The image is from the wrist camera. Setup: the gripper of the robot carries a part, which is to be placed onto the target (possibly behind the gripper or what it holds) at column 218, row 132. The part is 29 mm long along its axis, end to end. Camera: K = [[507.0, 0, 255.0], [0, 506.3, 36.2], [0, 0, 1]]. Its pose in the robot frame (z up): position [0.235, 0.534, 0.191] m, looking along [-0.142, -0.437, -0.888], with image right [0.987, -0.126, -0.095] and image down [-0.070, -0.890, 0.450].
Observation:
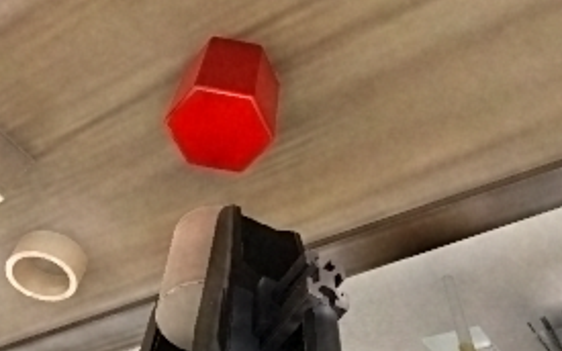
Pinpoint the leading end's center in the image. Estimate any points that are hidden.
(218, 238)
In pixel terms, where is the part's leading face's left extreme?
(174, 230)
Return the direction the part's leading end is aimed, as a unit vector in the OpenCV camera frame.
[0.03, -0.40, 0.92]
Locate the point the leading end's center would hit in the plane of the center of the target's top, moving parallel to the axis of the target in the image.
(233, 163)
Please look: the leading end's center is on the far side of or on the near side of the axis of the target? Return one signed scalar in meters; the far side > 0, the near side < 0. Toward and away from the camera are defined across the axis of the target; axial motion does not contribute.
+0.013
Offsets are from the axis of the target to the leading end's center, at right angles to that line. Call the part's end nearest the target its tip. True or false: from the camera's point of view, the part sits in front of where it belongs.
False
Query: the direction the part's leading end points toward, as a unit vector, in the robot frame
[-0.07, -0.05, -1.00]
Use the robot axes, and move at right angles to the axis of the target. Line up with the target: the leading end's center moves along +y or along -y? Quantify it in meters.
+y, 0.015 m
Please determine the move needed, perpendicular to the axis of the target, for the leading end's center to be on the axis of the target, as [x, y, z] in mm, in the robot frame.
[-3.3, 15.0, 0.0]
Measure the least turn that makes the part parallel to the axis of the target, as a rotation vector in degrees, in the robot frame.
[3, -4, 0]
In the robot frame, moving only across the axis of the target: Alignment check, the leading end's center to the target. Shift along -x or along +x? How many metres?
-x, 0.003 m
